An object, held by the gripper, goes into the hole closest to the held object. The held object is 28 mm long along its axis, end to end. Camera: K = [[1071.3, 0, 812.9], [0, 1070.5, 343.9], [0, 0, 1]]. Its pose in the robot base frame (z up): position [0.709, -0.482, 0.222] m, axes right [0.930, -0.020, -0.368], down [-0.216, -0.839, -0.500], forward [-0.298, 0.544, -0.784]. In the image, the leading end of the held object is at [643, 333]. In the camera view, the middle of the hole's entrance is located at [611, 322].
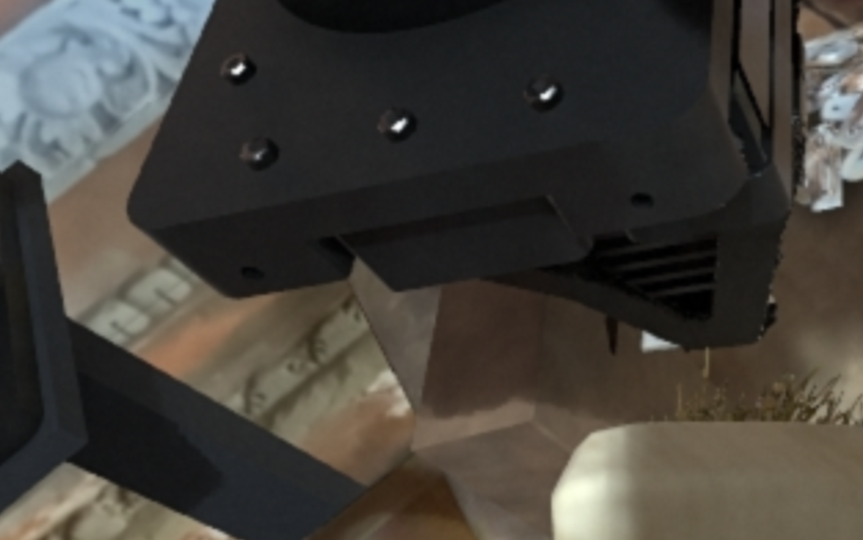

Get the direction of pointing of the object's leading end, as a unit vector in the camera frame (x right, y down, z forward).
[-0.96, 0.19, 0.20]
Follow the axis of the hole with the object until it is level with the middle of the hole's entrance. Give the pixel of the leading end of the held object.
[598, 344]
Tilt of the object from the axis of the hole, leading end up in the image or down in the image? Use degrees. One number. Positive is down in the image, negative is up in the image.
-3
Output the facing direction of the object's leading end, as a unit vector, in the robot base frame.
[-0.99, -0.03, 0.10]
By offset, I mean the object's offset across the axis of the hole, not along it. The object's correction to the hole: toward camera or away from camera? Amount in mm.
Away from camera, 8 mm.
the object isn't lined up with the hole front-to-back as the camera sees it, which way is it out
forward, toward the camera
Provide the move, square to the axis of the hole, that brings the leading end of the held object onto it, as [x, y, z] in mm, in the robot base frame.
[-0.1, 8.1, -4.1]
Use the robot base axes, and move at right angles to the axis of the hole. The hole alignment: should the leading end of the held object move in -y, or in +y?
+y
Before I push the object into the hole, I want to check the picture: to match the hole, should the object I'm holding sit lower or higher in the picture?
higher
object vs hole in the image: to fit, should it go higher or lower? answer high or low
high
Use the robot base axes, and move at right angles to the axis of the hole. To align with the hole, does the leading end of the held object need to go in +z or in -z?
-z
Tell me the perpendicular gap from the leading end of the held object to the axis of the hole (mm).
9 mm
